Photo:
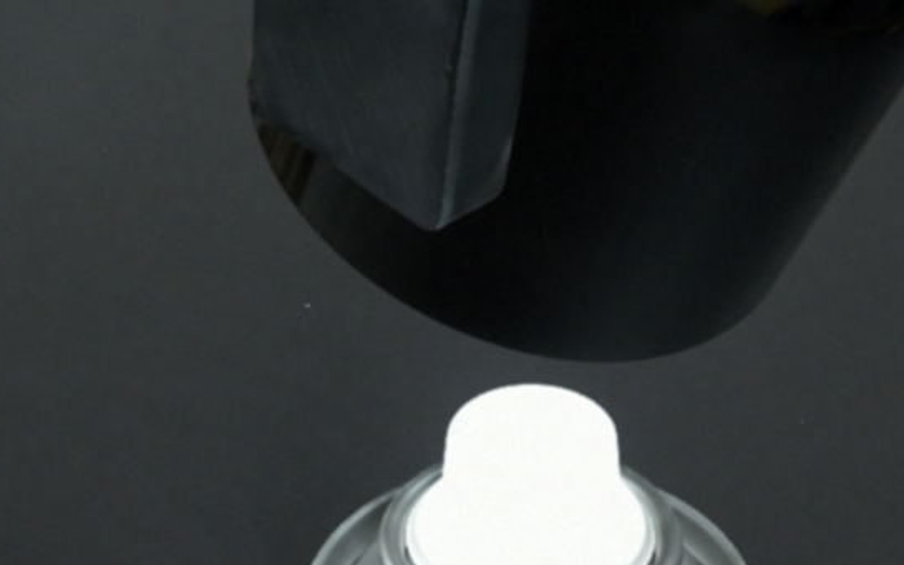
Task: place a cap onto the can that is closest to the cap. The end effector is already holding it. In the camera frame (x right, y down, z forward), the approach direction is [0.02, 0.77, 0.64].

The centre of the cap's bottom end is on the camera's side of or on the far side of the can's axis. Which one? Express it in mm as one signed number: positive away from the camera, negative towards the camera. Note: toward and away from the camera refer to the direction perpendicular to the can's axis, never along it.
0.3

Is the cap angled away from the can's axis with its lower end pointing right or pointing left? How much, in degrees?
Left, 19°

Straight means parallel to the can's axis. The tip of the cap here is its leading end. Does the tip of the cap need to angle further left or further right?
Further right

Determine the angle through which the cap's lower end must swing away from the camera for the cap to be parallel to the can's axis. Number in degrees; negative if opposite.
-16
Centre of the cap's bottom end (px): [528, 131]
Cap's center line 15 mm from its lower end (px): [587, 10]
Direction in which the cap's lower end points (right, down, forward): [-0.30, 0.53, 0.80]
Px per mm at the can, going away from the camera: 5.8

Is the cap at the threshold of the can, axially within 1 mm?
No
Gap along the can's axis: 33.7 mm
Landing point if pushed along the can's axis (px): [523, 427]
